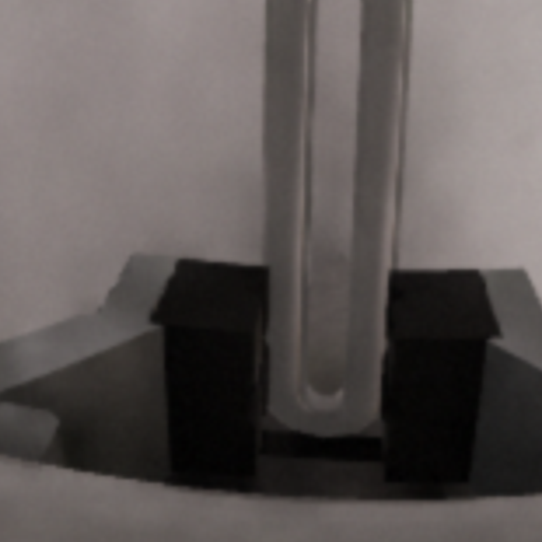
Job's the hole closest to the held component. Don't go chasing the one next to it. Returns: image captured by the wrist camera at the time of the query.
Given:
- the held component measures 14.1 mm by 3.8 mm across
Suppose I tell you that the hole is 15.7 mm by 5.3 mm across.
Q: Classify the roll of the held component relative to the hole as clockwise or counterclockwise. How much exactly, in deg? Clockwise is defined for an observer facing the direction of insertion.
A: 0 degrees

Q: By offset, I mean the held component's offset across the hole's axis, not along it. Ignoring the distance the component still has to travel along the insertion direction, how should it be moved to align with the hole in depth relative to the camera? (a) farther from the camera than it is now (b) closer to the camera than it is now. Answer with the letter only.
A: b

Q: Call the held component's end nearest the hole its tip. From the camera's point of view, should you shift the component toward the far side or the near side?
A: The near side

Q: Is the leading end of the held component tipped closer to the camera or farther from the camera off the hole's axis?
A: Farther

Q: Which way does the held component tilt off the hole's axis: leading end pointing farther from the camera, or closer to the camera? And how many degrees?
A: Farther, 6 degrees
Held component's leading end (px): x=323, y=431
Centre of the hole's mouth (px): x=321, y=446
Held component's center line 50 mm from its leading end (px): x=338, y=29
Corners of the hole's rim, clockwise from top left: x=255, y=429, x=390, y=437, x=391, y=462, x=249, y=453

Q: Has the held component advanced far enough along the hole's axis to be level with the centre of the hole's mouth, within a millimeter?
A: Yes
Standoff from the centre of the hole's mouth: 0 mm
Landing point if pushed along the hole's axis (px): x=323, y=434
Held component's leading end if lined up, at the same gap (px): x=321, y=444
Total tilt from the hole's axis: 6 degrees
